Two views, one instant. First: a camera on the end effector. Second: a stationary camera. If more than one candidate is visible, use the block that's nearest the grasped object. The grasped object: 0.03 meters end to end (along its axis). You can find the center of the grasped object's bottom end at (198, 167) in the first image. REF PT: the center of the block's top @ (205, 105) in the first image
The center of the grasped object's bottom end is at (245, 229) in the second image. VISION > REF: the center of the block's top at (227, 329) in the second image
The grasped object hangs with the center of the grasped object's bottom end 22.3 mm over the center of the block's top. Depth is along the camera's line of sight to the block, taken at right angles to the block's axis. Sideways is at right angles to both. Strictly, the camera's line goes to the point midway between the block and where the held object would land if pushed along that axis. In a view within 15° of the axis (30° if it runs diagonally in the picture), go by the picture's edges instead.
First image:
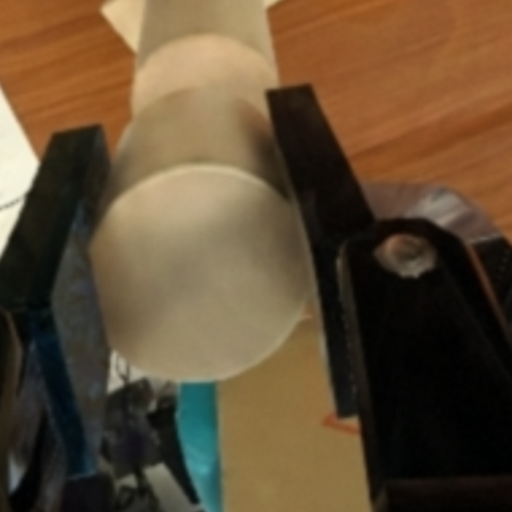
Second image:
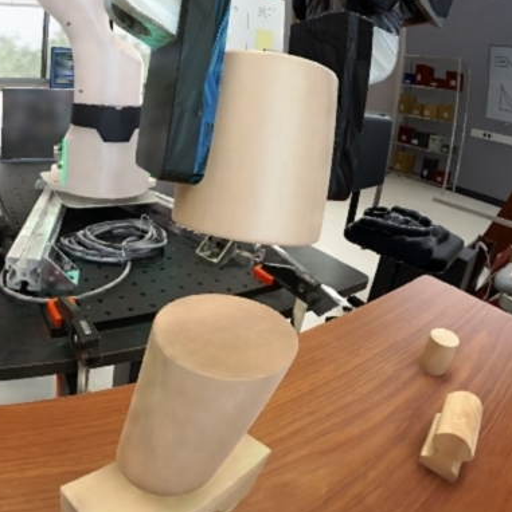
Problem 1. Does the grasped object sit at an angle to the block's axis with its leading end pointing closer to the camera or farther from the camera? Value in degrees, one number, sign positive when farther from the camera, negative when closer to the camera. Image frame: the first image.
10.4
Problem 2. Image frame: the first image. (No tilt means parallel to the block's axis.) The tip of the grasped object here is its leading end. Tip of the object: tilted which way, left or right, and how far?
2.7° to the left
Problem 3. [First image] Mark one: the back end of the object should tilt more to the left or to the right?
left
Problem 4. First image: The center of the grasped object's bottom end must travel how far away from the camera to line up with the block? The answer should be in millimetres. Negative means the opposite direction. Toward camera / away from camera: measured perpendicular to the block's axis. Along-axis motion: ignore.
0.7
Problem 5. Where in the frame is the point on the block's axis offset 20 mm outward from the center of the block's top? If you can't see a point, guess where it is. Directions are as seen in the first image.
(199, 163)
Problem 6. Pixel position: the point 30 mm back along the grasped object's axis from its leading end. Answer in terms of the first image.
(198, 275)
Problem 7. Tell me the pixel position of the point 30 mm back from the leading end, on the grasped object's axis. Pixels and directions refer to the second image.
(264, 71)
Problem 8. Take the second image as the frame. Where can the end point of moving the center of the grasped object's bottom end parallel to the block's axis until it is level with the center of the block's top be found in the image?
(226, 327)
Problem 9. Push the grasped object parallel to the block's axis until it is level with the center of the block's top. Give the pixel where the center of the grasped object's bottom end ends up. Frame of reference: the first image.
(205, 102)
